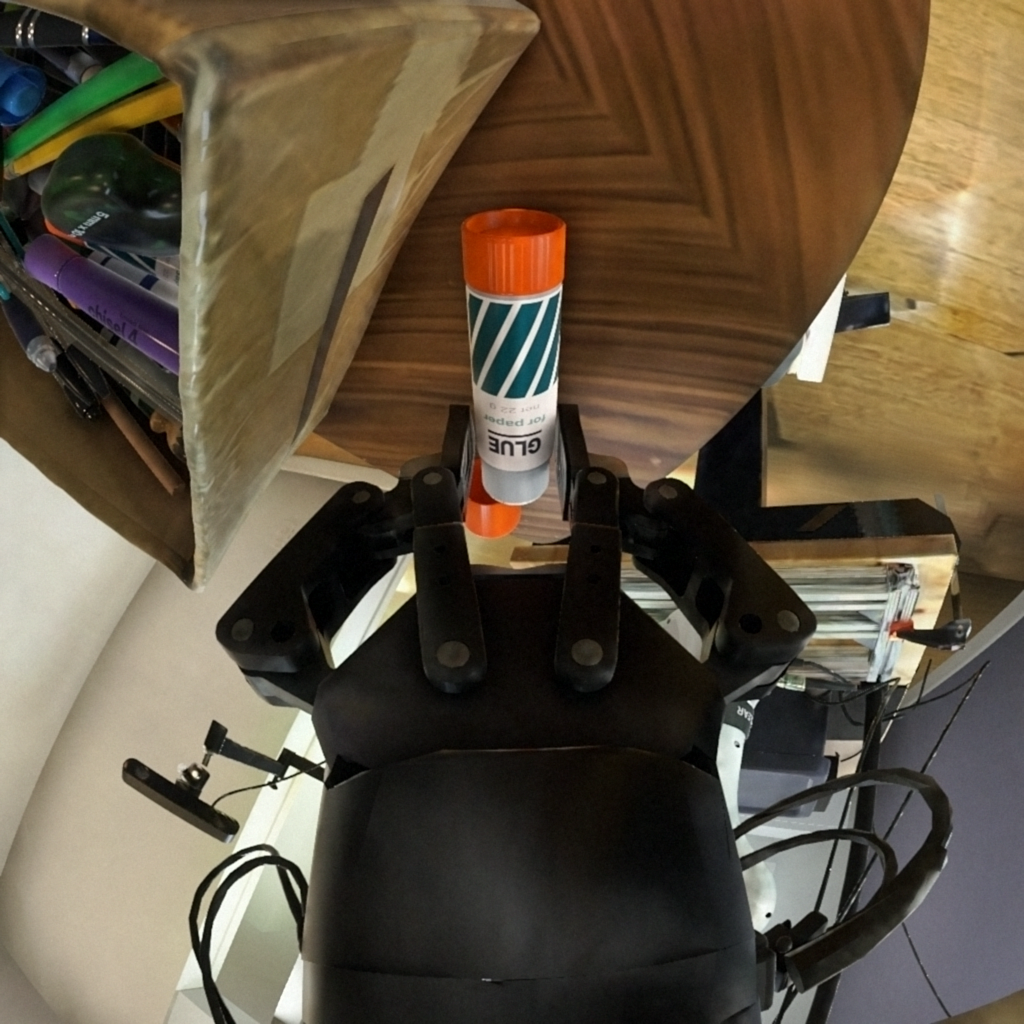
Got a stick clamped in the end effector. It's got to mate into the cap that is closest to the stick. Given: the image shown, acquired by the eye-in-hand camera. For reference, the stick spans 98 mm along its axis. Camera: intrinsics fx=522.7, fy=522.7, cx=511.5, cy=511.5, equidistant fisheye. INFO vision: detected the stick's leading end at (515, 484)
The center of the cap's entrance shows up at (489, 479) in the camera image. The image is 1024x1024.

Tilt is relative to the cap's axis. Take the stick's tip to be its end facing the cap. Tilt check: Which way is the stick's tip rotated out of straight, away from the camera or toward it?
The tip is rotated 5° toward the camera.
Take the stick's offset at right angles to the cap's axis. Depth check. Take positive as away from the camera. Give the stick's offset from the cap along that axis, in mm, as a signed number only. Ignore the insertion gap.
-17.2
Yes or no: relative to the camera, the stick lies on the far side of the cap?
No
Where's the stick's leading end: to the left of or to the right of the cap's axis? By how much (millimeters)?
10.3 mm right
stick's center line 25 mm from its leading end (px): (515, 433)
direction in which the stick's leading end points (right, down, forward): [0.01, 0.67, 0.75]
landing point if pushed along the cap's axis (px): (515, 512)
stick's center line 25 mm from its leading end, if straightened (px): (516, 437)
